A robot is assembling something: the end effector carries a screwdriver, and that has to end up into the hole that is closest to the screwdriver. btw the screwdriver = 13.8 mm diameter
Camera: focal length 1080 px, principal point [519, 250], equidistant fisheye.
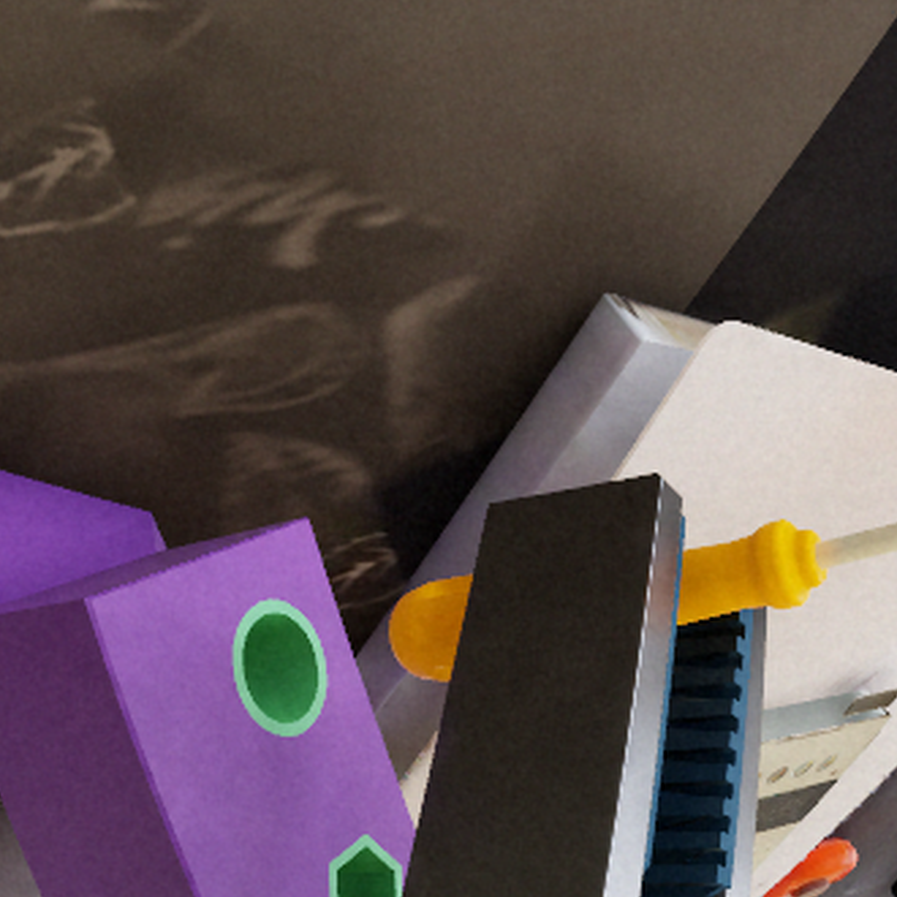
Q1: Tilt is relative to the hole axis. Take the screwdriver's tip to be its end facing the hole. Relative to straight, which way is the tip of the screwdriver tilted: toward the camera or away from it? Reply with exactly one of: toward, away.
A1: away
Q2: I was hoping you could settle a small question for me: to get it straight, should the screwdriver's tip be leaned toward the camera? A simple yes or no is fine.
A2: Yes
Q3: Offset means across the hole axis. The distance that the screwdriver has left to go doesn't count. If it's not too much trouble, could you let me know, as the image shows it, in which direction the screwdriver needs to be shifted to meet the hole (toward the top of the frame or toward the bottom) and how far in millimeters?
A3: Toward the bottom of the frame, 2 mm
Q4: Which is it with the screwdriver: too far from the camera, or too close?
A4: Too close to the camera, 4 mm.
